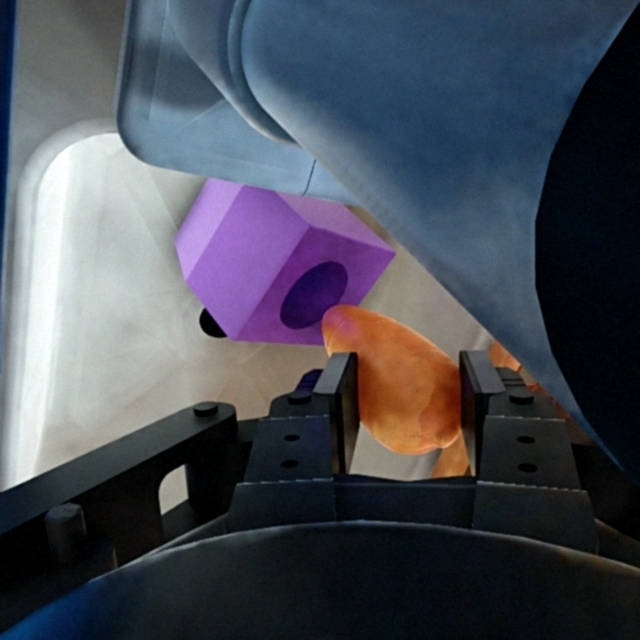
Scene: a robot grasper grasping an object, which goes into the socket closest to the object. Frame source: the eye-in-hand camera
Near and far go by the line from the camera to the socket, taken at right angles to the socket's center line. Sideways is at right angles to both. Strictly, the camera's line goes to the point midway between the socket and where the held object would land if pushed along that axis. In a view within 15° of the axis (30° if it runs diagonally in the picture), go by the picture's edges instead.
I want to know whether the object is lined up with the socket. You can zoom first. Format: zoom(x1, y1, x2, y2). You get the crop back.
zoom(240, 180, 520, 460)
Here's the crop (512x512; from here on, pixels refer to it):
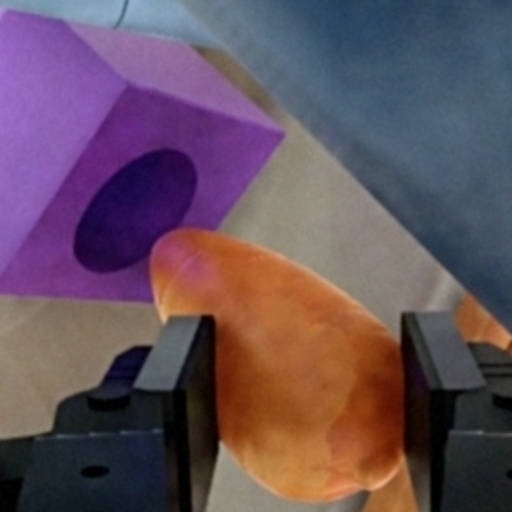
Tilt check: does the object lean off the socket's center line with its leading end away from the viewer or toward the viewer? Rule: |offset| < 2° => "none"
Away
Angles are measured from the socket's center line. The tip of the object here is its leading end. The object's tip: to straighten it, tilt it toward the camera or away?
Toward, by 8°.
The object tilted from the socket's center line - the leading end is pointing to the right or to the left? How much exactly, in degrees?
0°
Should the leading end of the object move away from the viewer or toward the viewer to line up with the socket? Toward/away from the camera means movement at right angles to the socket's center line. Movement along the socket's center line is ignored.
Toward
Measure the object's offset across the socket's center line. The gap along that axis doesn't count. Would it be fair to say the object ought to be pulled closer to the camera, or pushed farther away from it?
pulled
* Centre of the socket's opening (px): (138, 212)
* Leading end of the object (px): (168, 240)
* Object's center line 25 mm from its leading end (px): (250, 328)
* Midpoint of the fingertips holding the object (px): (308, 390)
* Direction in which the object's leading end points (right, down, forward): [-0.53, -0.59, 0.61]
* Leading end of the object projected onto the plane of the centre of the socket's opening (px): (162, 234)
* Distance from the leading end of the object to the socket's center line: 11.3 mm
